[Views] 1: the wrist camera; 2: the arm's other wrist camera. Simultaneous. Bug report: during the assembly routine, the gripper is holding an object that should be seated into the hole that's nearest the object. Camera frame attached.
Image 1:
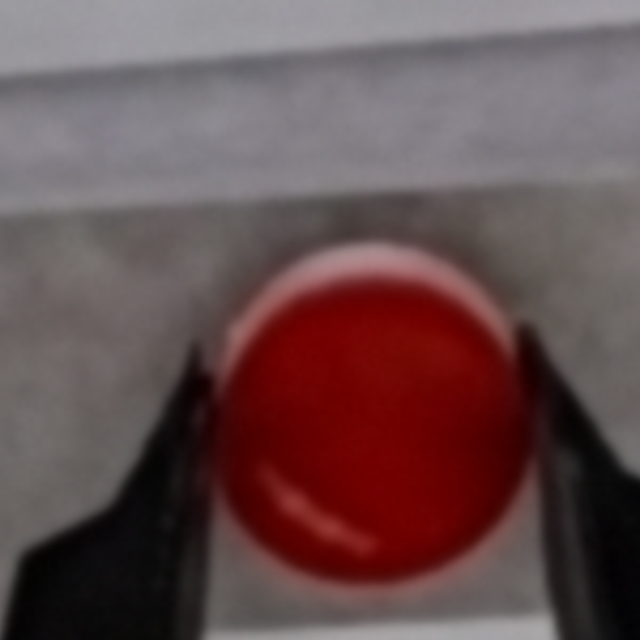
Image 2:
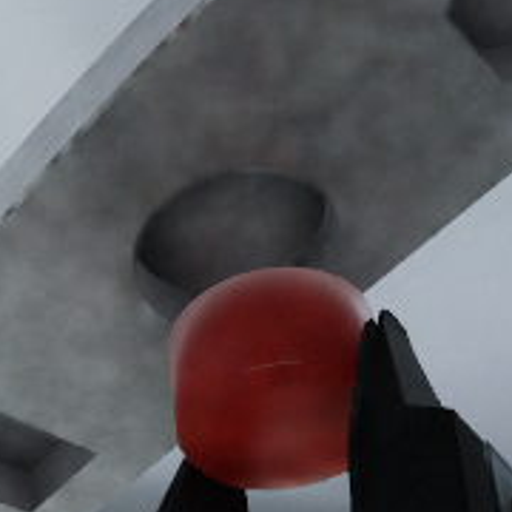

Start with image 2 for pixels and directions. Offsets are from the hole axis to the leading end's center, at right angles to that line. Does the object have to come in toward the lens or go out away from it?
in
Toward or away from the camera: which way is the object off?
Away from the camera
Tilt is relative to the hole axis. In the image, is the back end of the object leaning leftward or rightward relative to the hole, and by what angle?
Leftward, 5°
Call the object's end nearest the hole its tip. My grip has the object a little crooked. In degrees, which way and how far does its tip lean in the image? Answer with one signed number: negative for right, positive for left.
-5°
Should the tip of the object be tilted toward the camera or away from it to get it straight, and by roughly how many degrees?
Away from the camera, 3°
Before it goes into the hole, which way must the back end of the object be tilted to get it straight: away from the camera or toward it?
The back end must be tilted 3° toward the camera.
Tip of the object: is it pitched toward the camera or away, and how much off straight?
Toward, 3°
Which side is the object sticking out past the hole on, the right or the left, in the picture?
right
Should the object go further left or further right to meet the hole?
left
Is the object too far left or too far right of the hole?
right
